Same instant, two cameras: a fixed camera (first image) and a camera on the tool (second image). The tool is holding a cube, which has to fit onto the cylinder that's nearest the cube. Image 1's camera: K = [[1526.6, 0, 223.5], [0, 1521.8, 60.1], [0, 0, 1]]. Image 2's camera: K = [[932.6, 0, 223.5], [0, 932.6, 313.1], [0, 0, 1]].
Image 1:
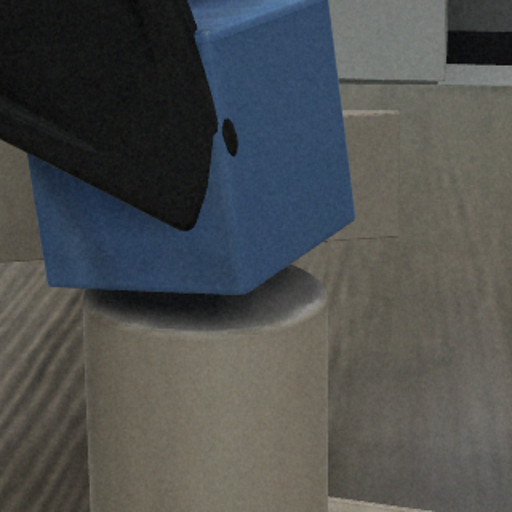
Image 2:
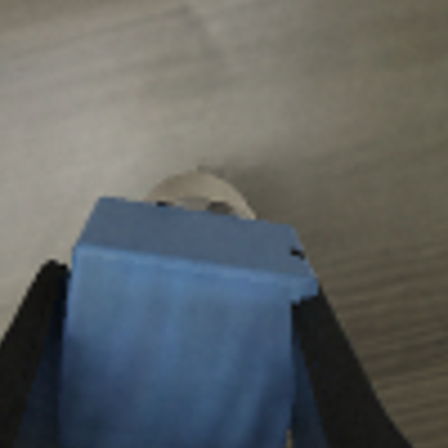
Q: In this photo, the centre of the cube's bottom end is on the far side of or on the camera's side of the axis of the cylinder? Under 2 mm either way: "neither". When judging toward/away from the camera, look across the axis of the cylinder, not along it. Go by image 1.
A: neither

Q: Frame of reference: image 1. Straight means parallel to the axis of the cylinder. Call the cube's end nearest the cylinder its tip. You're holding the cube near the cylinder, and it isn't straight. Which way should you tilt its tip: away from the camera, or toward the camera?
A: away

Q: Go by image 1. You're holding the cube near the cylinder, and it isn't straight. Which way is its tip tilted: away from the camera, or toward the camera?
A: toward
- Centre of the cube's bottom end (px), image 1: (206, 253)
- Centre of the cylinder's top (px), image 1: (205, 287)
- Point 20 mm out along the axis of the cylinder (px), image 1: (203, 127)
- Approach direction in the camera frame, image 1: [0.01, 0.98, 0.19]
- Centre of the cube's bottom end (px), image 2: (184, 296)
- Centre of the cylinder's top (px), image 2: (189, 291)
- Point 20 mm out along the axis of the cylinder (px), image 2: (187, 315)
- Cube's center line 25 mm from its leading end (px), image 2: (182, 354)
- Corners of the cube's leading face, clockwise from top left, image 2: (98, 193), (296, 224), (264, 391), (76, 364)
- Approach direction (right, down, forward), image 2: [-0.02, -0.19, 0.98]
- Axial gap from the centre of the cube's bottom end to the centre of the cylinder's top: 4.1 mm
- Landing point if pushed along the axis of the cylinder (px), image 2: (184, 291)
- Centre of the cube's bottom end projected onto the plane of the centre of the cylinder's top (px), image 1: (206, 285)

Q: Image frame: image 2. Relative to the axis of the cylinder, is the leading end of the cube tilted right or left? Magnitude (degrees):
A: 0°

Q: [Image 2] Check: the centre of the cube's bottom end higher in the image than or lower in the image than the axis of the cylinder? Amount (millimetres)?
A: Lower, 0.1 mm
